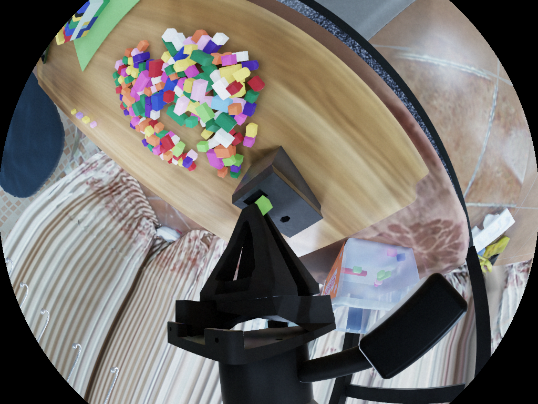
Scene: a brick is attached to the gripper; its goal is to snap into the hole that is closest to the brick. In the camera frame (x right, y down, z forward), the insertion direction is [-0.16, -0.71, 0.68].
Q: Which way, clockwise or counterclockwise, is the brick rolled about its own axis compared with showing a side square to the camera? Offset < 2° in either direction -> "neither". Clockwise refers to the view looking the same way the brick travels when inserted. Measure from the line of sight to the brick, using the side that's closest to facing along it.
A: Counterclockwise

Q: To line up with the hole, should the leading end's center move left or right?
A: Left

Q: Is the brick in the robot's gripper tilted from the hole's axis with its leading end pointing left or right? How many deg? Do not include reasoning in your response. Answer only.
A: Left, 9°

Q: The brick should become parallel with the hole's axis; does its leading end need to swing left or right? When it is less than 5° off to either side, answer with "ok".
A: Right

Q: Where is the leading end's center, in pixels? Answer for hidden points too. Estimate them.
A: (258, 203)

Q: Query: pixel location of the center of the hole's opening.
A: (255, 198)

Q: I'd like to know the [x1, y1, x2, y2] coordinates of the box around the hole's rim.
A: [242, 188, 268, 207]

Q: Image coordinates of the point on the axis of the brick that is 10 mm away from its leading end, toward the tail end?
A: (262, 212)

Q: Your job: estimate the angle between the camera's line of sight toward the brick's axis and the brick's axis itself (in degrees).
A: 44°

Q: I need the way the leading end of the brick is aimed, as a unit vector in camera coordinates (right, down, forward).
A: [-0.31, -0.63, 0.71]

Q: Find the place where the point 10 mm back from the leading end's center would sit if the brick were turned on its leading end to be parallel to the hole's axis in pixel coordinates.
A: (260, 213)

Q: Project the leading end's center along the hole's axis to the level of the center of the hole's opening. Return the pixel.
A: (257, 198)
